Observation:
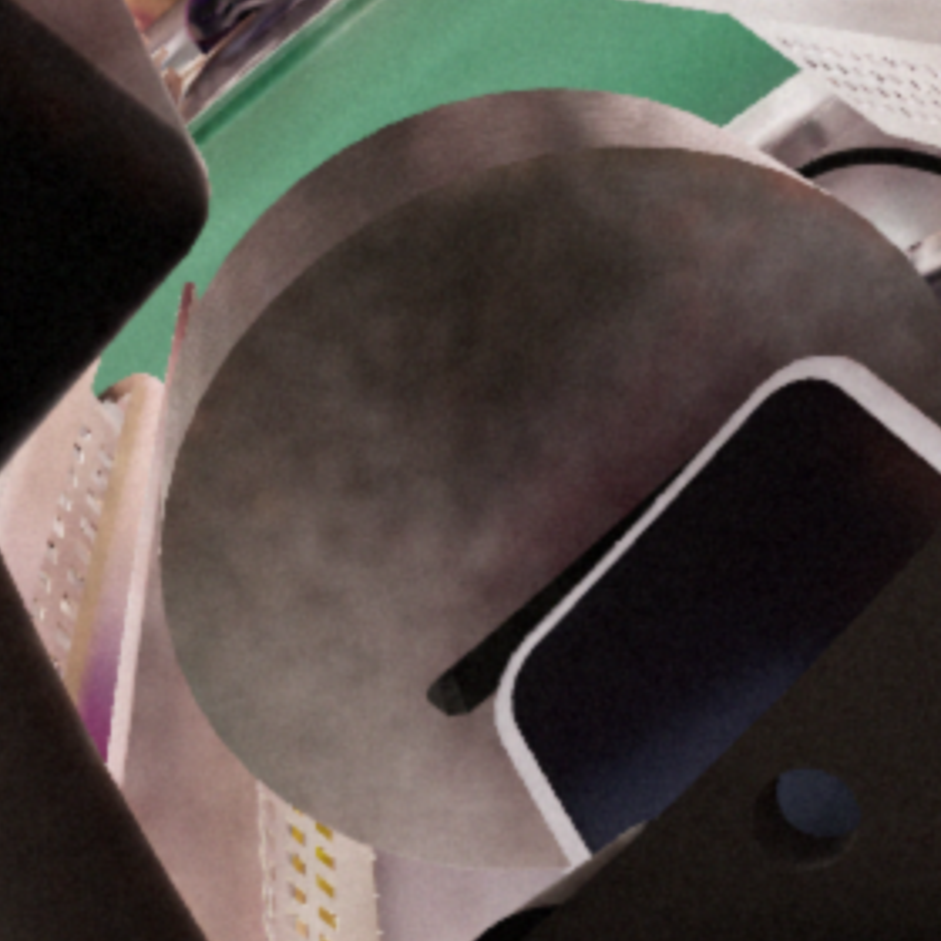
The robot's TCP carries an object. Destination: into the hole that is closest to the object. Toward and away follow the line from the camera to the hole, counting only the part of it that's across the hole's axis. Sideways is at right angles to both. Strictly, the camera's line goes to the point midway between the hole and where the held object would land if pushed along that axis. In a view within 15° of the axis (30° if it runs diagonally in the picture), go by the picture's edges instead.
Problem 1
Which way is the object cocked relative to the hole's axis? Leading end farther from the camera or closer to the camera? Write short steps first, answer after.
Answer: If it were straight, the object would be seen about 36° from end-on
It's seen about 46° from end-on
Its back end leans 46 - 36 = 10° farther from the camera, so its leading end points closer to the camera
Answer: Closer
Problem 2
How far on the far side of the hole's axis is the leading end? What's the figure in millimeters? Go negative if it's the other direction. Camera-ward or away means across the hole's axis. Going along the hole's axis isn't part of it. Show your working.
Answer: Leading end at (652, 524), hole at (604, 567)
Gap along the axis ≈ 18.0 mm
Pushed straight in, it lands at (617, 471)
Its miss has a component of 76.4 px closer to the camera
Scale that way ≈ 4.84 px/mm
Offset = 76.4 / 4.84 = 15.8 mm
Answer: -15.8
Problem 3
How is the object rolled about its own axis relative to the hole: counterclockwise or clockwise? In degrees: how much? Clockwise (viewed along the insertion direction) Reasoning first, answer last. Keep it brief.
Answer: Across its leading end, its midline runs from (515, 668) to (793, 369)
Matched to the hole, that would run from (502, 660) to (804, 380)
So it's rolled about 6° counterclockwise
Answer: Counterclockwise, 6 deg
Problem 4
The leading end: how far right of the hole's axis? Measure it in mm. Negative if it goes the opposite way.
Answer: 10.3
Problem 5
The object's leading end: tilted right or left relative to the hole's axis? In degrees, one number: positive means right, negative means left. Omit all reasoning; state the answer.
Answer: -4
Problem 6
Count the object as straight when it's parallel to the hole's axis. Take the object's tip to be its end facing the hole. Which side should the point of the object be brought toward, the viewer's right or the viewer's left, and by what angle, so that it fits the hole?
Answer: The viewer's right, 4°
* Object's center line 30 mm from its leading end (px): (750, 644)
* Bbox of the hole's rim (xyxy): [428, 402, 783, 715]
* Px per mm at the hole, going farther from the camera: 4.7
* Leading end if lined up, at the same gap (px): (637, 624)
